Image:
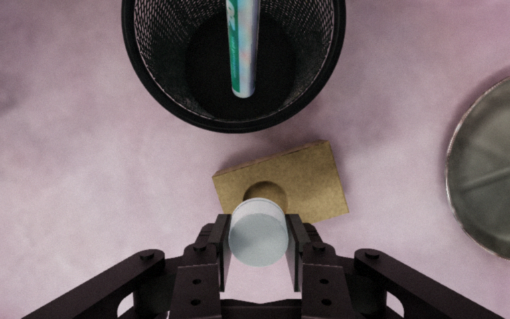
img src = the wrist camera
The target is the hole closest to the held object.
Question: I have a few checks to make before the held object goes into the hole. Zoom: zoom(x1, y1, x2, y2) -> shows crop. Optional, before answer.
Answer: zoom(200, 150, 310, 260)
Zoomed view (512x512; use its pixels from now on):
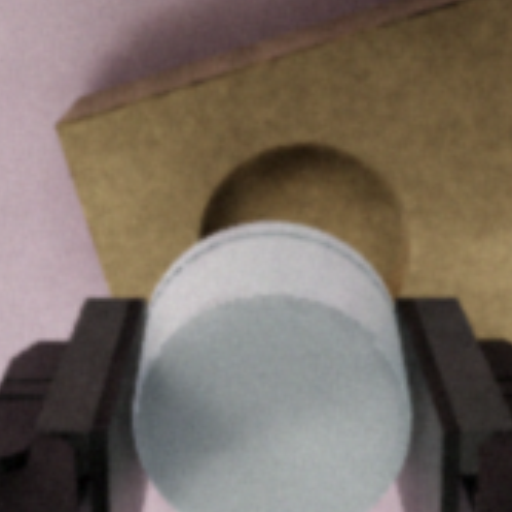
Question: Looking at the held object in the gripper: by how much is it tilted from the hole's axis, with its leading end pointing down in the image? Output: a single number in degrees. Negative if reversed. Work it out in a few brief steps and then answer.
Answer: Leading end at (271, 341)
10 mm back along its center line: (271, 383)
If it were straight, that would be at (271, 371)
The difference has a component of 12.3 px down in the image
At about 8.94 px/mm, that's 12.3 / 8.94 = 1.4 mm
Its rear end leans asin(1.4 / 10) = 8° that way, so its leading end points up in the image
Answer: -8
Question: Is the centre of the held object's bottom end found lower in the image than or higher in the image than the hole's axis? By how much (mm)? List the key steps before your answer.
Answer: Leading end at (271, 341), hole at (303, 249)
Gap along the axis ≈ 35.3 mm
Pushed straight in, it lands at (269, 260)
Its miss has a component of 11.3 px down in the image
Scale that way ≈ 6.93 px/mm
Offset = 11.3 / 6.93 = 1.6 mm
Answer: lower, 1.6 mm
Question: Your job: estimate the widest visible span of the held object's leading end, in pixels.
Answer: 255 px
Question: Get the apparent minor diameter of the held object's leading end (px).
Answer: 234 px
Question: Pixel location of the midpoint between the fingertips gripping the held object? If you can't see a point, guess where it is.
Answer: (272, 402)
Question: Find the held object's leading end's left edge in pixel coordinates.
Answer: (143, 341)
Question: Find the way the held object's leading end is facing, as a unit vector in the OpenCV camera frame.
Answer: [0.01, -0.24, 0.97]
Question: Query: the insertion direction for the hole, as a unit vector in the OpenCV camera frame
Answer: [0.01, -0.11, 0.99]
